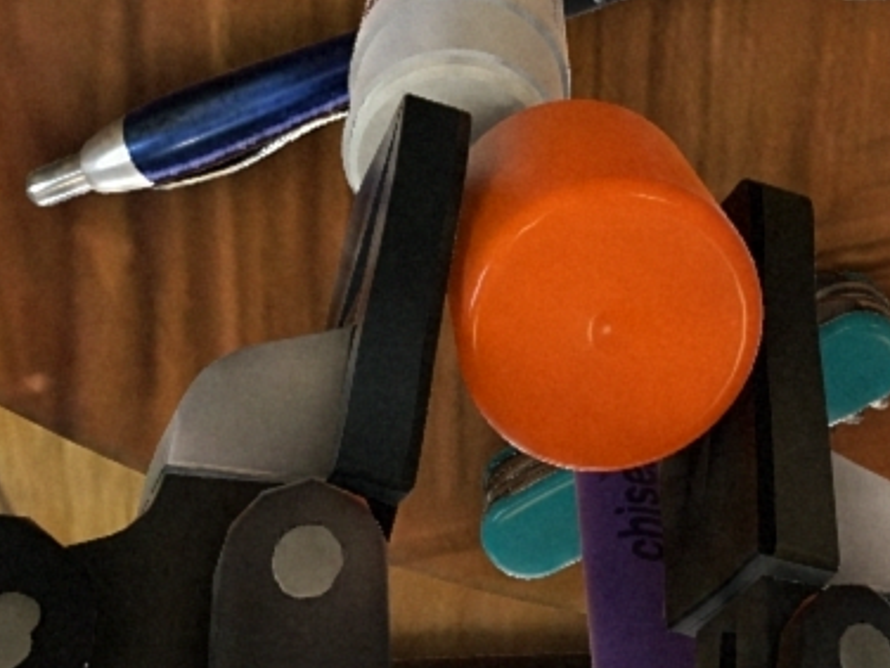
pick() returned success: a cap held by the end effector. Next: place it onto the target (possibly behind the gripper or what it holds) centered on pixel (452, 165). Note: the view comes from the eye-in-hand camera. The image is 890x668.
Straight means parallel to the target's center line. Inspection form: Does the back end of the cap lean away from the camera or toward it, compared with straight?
The back end leans 9.2° toward the camera.
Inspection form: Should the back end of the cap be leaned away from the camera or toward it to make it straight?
The back end should be leaned 9.2° away from the camera.
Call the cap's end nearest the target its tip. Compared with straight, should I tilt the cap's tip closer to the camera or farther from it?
Closer to the camera.
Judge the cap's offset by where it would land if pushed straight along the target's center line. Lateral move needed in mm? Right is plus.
-12.3 mm
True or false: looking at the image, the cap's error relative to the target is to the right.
True
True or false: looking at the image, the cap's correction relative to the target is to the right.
False
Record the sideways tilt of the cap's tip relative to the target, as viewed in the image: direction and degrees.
Left, 7.2°
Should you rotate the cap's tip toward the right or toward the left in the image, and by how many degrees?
Toward the right, 7.2°
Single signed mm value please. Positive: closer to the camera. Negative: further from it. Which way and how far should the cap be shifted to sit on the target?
3.1
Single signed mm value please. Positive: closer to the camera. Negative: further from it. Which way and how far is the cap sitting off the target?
-3.1
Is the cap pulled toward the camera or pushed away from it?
pushed
